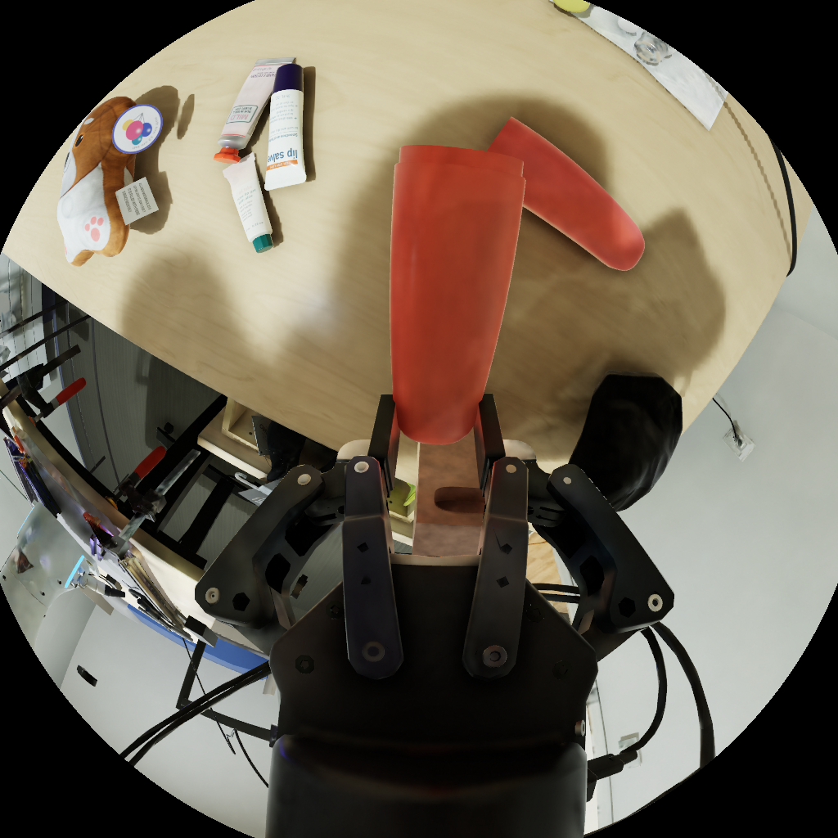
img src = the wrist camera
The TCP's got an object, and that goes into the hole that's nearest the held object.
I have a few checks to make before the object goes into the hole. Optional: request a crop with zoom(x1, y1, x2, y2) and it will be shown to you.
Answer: zoom(250, 130, 720, 600)
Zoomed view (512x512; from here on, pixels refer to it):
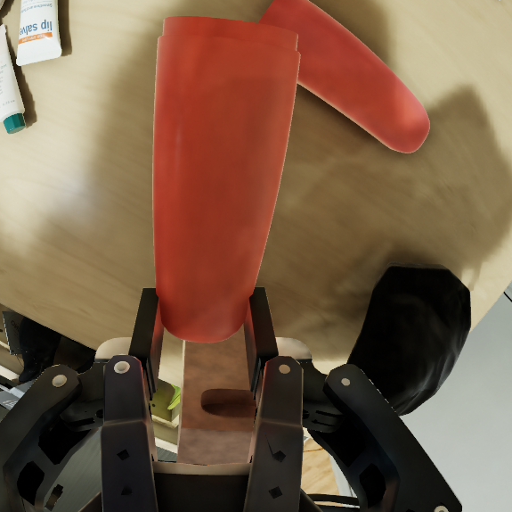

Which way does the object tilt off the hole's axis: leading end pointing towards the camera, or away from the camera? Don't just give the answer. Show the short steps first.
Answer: If it were straight, the object would be seen about 54° from end-on
It's seen about 50° from end-on
Its back end leans 54 - 50 = 4° towards the camera, so its leading end points away from the camera
Answer: Away

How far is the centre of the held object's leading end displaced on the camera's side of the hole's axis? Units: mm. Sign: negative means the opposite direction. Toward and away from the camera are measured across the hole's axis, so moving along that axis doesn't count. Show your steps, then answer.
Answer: Leading end at [199, 336], hole at [238, 402]
Gap along the axis ≈ 27.9 mm
Pushed straight in, it lands at [192, 382]
Its miss has a component of 10.6 px away from the camera
Scale that way ≈ 1.5 px/mm
Offset = 10.6 / 1.5 = 7.1 mm
Answer: -7.1

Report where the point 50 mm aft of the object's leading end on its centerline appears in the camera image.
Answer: [211, 227]

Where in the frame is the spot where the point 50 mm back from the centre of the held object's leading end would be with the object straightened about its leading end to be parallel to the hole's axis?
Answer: [214, 224]
